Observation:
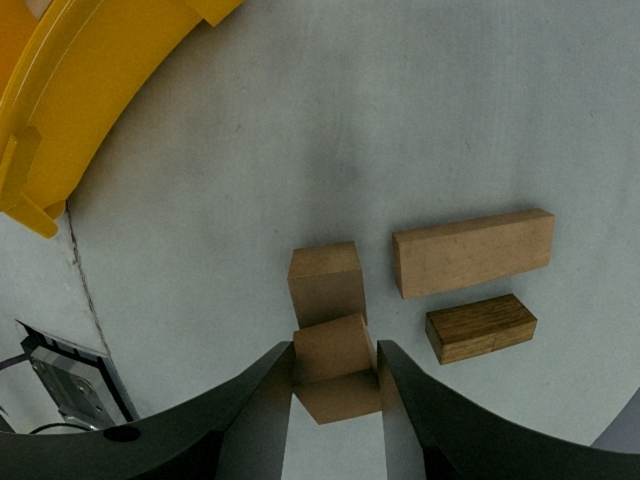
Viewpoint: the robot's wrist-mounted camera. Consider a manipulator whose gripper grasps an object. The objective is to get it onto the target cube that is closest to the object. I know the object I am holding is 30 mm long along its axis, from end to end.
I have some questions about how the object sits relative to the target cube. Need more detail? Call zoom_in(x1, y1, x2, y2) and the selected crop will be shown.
zoom_in(210, 240, 450, 480)
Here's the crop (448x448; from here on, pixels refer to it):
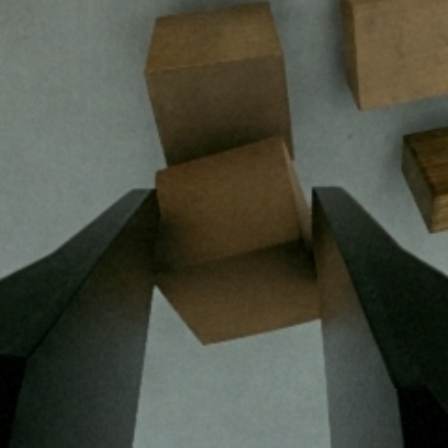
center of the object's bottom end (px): [237, 196]
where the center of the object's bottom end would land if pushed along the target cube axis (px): [237, 187]

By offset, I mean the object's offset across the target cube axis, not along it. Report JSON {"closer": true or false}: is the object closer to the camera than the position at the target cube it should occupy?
{"closer": false}

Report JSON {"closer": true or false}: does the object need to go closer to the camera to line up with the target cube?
{"closer": true}
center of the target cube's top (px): [222, 121]

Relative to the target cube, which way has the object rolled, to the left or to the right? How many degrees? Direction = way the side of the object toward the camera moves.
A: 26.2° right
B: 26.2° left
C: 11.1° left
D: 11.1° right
C

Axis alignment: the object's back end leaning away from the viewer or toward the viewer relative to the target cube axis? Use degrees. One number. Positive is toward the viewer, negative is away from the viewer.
-3.3

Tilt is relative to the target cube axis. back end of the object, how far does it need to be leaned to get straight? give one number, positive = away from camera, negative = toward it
-3.3°
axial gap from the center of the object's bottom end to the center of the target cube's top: 3.0 mm
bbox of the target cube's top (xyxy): [141, 51, 296, 180]
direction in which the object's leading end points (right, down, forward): [-0.02, -0.41, 0.91]
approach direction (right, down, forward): [0.00, -0.36, 0.93]
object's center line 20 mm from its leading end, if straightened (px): [241, 258]
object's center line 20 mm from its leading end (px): [243, 261]
